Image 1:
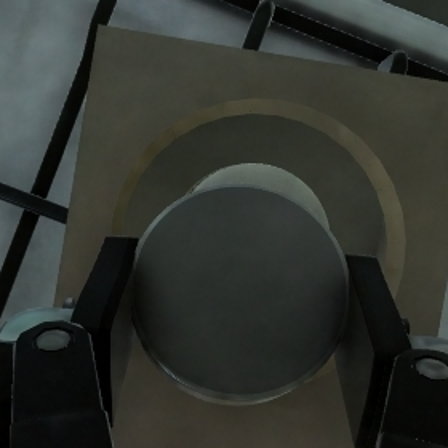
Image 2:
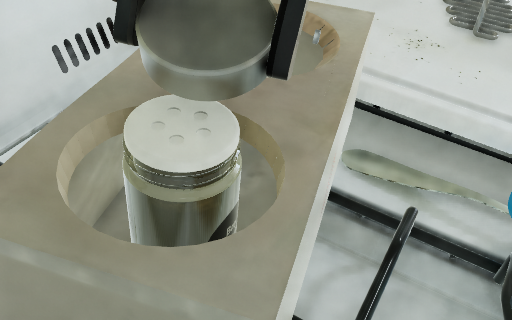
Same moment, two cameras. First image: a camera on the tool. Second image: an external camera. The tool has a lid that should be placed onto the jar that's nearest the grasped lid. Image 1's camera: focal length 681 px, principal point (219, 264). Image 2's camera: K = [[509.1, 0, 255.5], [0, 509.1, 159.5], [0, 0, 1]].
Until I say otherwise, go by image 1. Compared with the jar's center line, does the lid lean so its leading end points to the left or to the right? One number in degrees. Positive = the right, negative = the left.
0

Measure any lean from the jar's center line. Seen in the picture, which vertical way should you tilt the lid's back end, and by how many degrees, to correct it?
Down, 17°

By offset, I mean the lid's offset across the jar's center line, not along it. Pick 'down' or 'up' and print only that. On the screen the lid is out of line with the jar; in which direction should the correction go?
up

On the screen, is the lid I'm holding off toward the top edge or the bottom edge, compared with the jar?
bottom
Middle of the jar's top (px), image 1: (253, 241)
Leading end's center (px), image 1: (235, 300)
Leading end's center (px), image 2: (209, 49)
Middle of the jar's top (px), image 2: (182, 124)
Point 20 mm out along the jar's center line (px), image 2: (181, 74)
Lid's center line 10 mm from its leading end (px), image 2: (208, 27)
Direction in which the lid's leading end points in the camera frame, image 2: [-0.03, 0.54, 0.84]
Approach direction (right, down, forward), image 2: [-0.08, 0.75, 0.65]
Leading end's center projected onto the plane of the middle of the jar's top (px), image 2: (208, 105)
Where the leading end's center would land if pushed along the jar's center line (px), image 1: (229, 294)

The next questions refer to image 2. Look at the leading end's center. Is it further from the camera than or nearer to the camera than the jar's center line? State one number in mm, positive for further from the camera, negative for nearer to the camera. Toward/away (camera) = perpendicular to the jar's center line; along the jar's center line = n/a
11
